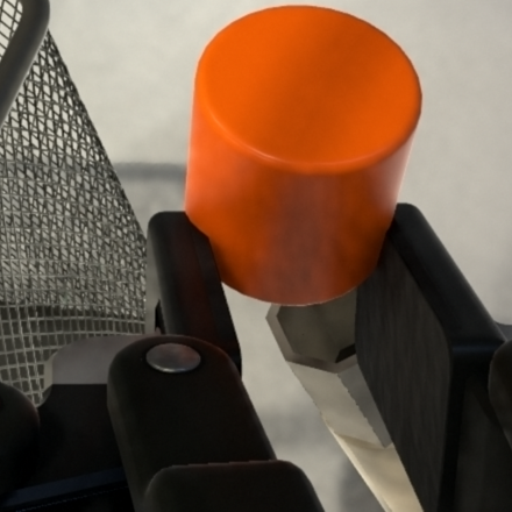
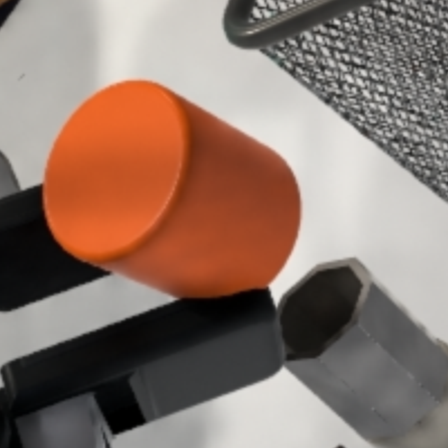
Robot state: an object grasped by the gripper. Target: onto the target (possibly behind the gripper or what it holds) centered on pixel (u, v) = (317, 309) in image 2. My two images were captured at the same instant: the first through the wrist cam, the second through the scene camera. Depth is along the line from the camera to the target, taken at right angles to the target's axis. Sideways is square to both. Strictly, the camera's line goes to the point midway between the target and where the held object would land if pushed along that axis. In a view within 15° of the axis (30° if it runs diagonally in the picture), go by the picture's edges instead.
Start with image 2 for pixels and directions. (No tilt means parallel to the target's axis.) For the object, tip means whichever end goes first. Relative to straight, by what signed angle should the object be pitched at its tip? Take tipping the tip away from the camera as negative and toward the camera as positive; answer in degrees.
+23°

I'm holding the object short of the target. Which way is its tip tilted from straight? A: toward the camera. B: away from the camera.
B

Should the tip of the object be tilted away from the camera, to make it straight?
No

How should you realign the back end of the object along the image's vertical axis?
Tilt it up

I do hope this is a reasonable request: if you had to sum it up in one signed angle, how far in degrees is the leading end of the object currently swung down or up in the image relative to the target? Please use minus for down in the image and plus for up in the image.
+11°

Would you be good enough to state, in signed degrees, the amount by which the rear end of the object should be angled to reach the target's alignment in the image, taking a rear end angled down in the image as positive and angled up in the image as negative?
-11°
